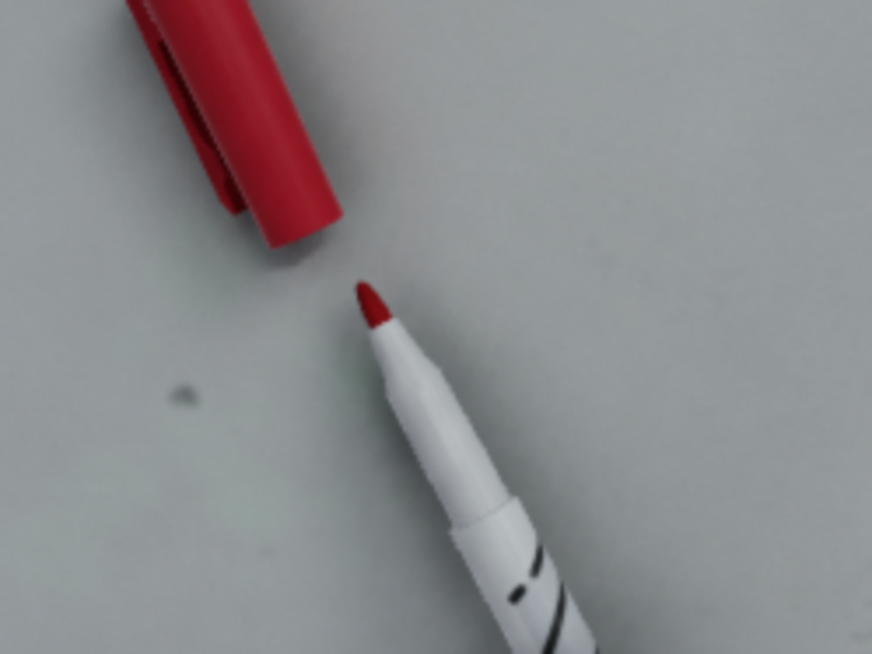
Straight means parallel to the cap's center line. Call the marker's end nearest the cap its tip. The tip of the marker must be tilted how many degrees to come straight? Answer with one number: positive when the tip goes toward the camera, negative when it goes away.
+13°

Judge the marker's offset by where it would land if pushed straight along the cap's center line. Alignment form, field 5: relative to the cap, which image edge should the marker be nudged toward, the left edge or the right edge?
Left edge

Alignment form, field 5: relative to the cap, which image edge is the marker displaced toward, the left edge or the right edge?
Right edge

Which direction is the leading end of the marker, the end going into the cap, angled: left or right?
left
